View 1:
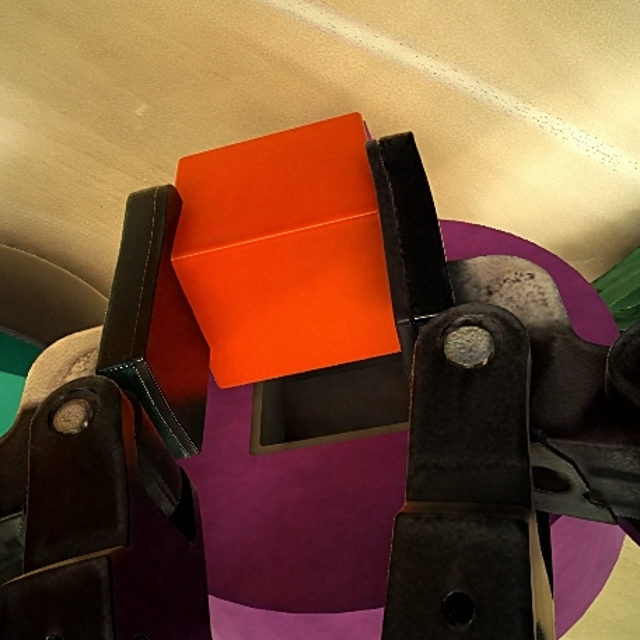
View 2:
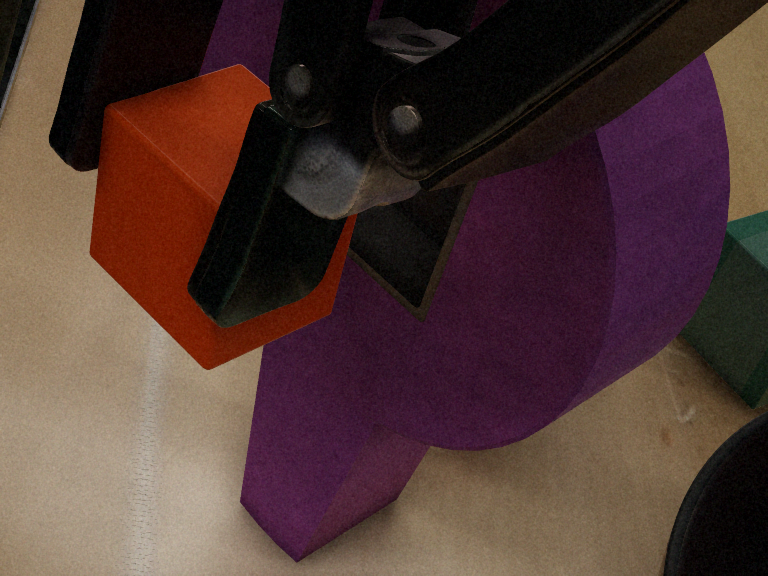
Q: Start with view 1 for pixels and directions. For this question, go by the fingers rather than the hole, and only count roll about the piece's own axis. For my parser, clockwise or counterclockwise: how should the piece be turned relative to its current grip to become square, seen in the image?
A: clockwise

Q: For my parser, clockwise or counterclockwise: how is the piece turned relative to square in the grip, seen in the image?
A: counterclockwise

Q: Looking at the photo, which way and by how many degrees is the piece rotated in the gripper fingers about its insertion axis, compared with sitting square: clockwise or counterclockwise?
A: counterclockwise, 2.9°

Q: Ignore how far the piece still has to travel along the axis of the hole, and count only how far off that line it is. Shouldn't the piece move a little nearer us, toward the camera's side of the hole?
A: No

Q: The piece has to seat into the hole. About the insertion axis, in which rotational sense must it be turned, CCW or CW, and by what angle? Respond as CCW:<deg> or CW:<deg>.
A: CW:2.9

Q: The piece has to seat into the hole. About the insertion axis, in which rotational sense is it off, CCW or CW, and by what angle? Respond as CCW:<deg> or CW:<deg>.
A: CCW:2.9
